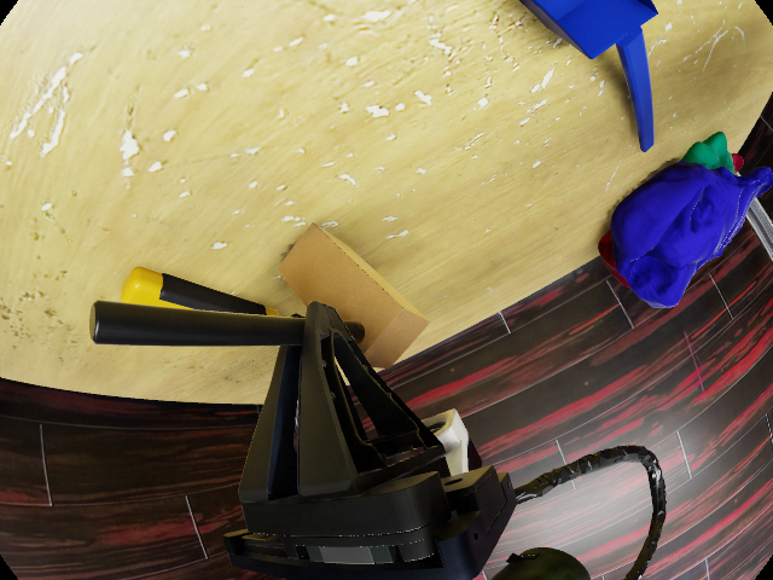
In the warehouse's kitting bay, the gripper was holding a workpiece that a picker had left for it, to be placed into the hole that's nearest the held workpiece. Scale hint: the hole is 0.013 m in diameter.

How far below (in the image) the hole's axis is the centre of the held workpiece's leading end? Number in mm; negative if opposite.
-0.5
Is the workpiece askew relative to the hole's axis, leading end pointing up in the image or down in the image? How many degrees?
Up, 8 degrees
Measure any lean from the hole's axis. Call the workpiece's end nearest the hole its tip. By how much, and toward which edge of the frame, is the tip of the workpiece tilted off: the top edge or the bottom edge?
8° toward the top edge
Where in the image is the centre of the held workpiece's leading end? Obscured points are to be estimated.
(351, 331)
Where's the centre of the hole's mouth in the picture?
(354, 333)
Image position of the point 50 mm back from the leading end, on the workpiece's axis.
(279, 331)
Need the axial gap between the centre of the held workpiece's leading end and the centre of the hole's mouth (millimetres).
3.6 mm
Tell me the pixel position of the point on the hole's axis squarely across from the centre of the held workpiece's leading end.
(350, 332)
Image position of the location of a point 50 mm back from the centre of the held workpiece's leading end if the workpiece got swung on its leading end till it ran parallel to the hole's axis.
(282, 312)
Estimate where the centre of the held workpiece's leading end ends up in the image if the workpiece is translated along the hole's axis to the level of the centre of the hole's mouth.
(355, 332)
